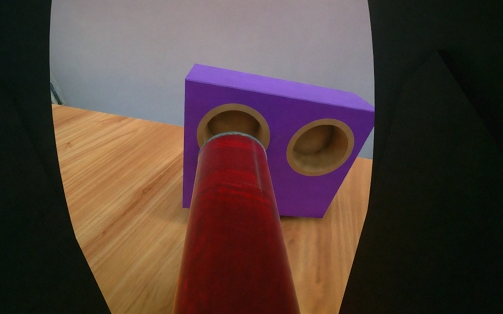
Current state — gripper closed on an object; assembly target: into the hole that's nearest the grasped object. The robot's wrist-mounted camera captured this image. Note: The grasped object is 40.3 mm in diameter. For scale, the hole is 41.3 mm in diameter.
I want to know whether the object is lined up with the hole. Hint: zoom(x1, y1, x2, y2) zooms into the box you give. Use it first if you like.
zoom(100, 34, 380, 314)
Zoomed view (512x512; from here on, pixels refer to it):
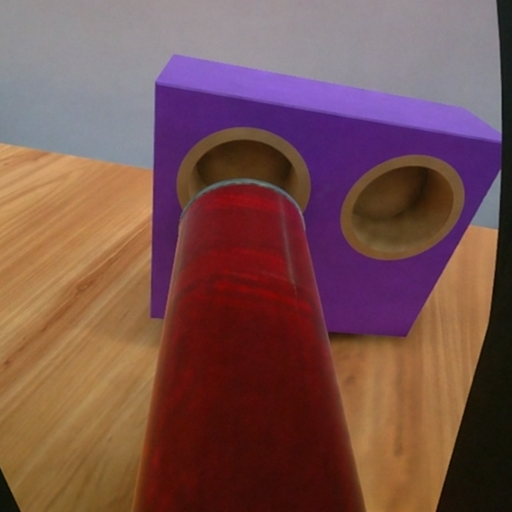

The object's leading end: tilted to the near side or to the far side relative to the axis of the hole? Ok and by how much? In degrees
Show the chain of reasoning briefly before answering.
If it were straight, the object would be seen about 35° from end-on
It's seen about 39° from end-on
Its tail end leans 39 - 35 = 4° to the far side, so its leading end points to the near side
=> 4° to the near side

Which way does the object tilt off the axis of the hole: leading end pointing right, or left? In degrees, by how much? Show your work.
Leading end at (242, 230)
50 mm back along its center line: (246, 370)
If it were straight, that would be at (242, 361)
The difference has a component of 3.3 px right
At about 4.48 px/mm, that's 3.3 / 4.48 = 0.7 mm
Its tail end leans asin(0.7 / 50) = 1° that way, so its leading end points left
=> 1° left

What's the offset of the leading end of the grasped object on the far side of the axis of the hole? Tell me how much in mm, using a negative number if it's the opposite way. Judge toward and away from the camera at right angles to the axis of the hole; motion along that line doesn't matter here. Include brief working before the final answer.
Leading end at (242, 230), hole at (244, 191)
Gap along the axis ≈ 24.5 mm
Pushed straight in, it lands at (242, 193)
Its miss has a component of 2.0 px to the far side
Scale that way ≈ 2.31 px/mm
Offset = 2.0 / 2.31 = 0.9 mm
=> 0.9

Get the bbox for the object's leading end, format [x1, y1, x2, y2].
[179, 178, 303, 274]

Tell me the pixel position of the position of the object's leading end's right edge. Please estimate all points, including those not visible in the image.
(303, 230)

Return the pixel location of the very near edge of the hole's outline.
(244, 139)

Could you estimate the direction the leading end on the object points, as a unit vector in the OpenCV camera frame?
[-0.08, -0.62, 0.78]
